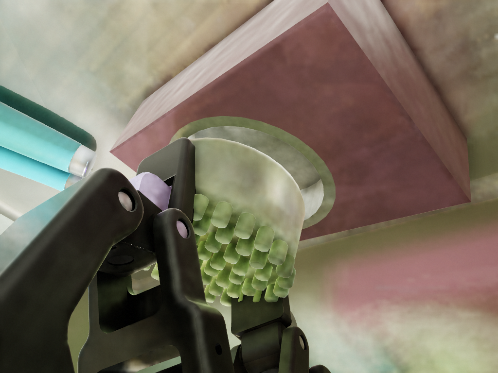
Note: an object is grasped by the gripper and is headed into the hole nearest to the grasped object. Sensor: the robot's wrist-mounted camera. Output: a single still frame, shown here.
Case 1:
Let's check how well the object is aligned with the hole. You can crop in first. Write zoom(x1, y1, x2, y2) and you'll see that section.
zoom(100, 30, 390, 320)
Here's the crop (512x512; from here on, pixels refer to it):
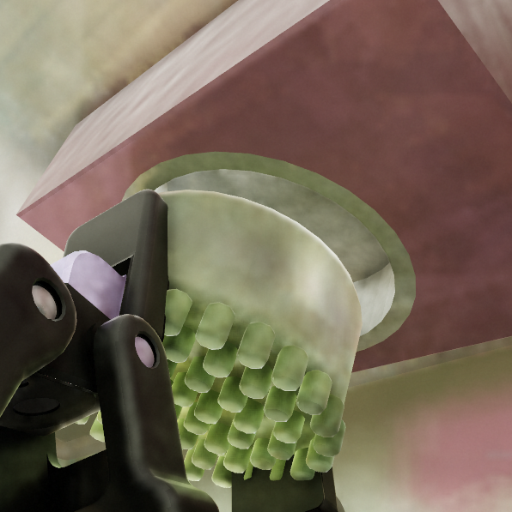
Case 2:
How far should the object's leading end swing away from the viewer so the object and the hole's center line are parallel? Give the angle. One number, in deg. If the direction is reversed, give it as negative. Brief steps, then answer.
If it were straight, the object would be seen about 55° from end-on
It's seen about 54° from end-on
Its back end leans 55 - 54 = 1° toward the viewer, so its leading end points away from the viewer
Answer: -1
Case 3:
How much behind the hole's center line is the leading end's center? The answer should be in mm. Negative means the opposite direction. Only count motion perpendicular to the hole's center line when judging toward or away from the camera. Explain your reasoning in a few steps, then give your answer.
Leading end at (230, 282), hole at (261, 269)
Gap along the axis ≈ 9.1 mm
Pushed straight in, it lands at (242, 252)
Its miss has a component of 9.3 px toward the viewer
Scale that way ≈ 2.57 px/mm
Offset = 9.3 / 2.57 = 3.6 mm
Answer: -3.6
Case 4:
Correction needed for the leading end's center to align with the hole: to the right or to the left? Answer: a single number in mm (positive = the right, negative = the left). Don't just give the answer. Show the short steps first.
Leading end at (230, 282), hole at (261, 269)
Gap along the axis ≈ 9.1 mm
Pushed straight in, it lands at (242, 252)
Its miss has a component of 23.6 px to the left
Scale that way ≈ 4.27 px/mm
Offset = 23.6 / 4.27 = 5.5 mm
Answer: 5.5
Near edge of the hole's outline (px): (296, 182)
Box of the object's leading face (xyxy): [109, 185, 358, 359]
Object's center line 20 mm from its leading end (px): (202, 354)
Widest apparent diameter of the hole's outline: 267 px
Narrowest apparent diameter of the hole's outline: 162 px
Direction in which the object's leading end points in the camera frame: [0.26, -0.74, 0.61]
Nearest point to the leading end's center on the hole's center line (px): (250, 299)
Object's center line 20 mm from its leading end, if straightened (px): (202, 356)
